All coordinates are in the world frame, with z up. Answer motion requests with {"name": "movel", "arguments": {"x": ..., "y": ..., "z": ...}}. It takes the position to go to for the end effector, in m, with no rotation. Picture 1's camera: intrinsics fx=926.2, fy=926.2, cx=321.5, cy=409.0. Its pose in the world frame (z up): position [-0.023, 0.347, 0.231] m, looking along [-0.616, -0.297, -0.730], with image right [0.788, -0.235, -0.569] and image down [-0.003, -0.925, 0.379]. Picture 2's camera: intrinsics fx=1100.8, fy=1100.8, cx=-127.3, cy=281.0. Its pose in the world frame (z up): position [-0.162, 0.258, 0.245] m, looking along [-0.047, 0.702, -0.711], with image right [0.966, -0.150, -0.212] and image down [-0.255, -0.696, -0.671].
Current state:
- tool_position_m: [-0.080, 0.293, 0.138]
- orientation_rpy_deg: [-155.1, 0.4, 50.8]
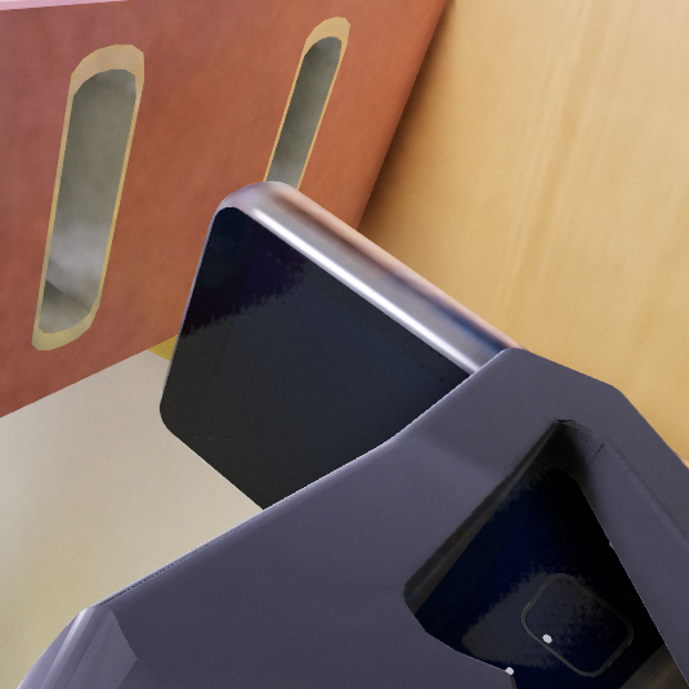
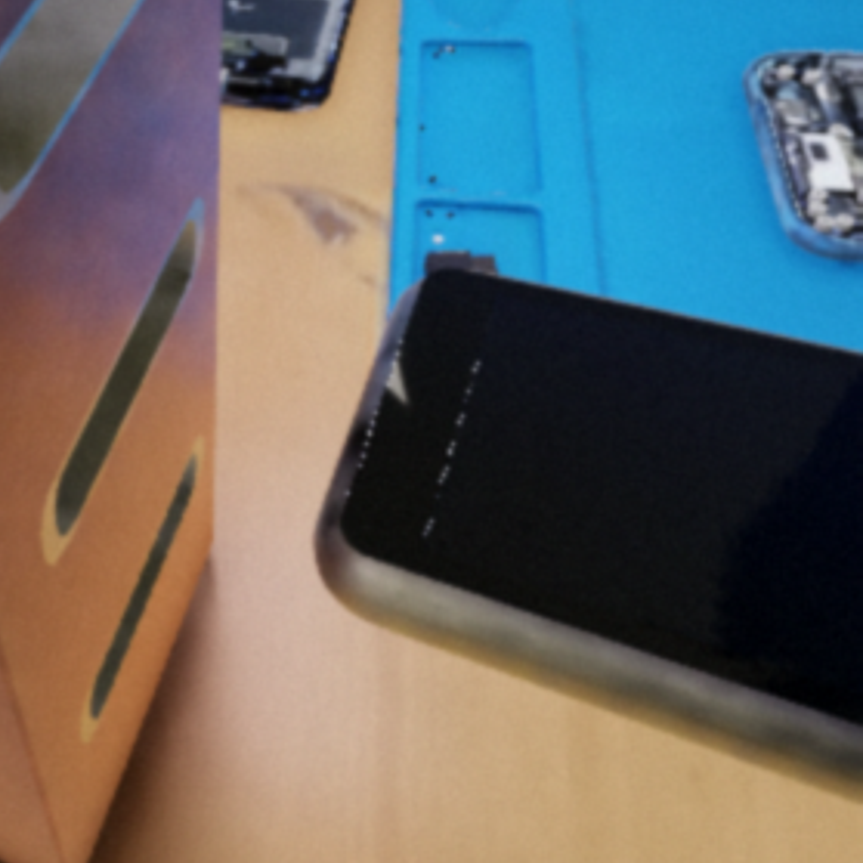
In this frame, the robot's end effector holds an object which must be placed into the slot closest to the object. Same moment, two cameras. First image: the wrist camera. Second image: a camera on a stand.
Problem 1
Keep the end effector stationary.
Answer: {"name": "movel", "arguments": {"x": -0.080, "y": 0.293, "z": 0.138}}
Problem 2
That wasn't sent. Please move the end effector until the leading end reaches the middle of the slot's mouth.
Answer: {"name": "movel", "arguments": {"x": -0.100, "y": 0.308, "z": 0.136}}
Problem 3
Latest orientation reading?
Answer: [-155.1, 0.4, 50.8]
